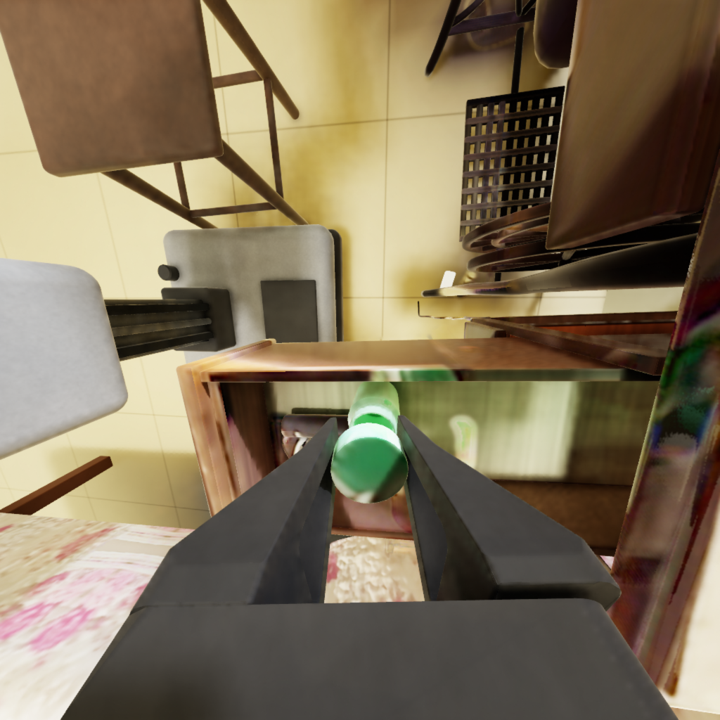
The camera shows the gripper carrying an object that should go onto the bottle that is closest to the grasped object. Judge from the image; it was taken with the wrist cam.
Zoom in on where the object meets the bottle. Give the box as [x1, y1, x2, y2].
[280, 340, 420, 480]
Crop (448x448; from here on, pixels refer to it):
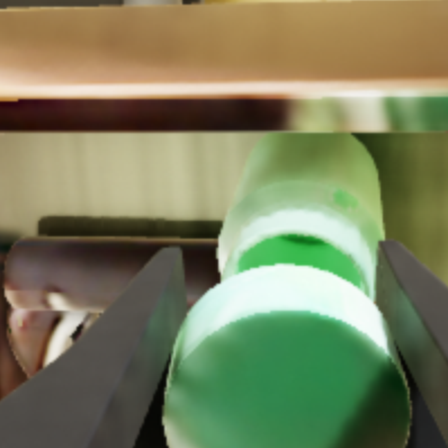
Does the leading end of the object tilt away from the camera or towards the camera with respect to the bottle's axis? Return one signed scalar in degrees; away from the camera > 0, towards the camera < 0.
2
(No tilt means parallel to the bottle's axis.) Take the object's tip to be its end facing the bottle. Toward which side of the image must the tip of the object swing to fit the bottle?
Right
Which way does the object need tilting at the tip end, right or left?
Right
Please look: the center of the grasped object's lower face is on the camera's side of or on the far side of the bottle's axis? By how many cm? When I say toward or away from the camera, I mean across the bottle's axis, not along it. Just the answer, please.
Camera's side, 0.33 cm
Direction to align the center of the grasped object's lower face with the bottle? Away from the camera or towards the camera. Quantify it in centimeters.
Away, 0.33 cm
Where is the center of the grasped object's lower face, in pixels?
(284, 364)
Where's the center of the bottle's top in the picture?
(295, 298)
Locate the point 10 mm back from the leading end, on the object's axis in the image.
(287, 415)
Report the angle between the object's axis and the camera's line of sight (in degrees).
35°
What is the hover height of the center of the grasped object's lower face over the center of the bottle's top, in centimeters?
2.14 cm
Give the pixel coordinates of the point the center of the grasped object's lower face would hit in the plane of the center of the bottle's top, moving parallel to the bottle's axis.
(295, 279)
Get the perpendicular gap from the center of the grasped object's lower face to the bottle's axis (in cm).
0.33 cm
